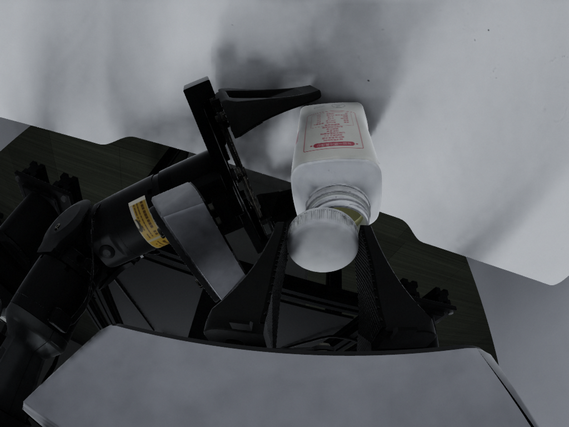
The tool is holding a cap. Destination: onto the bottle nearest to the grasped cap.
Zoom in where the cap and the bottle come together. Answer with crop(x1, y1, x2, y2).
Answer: crop(230, 150, 380, 300)
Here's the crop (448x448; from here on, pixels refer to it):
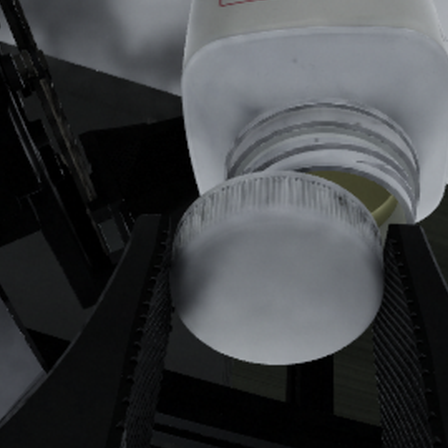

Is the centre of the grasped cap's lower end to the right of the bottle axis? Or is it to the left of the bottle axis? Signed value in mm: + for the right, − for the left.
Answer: -9

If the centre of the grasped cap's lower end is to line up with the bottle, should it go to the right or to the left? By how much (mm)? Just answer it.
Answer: Right, 9 mm
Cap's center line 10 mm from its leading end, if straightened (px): (276, 295)
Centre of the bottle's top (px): (323, 233)
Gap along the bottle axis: 5 mm
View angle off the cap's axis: 41°
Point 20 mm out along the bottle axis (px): (325, 315)
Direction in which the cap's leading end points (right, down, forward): [0.11, -0.60, 0.79]
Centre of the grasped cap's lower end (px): (277, 255)
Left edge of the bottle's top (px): (232, 234)

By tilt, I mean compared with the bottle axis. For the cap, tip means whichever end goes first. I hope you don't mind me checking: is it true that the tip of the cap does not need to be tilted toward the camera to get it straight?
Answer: No

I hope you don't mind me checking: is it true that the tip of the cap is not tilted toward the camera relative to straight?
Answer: Yes
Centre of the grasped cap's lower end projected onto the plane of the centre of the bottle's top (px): (278, 234)
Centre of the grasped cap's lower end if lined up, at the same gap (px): (324, 254)

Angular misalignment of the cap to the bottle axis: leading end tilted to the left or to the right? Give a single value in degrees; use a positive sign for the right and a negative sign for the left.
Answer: -1
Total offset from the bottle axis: 9 mm
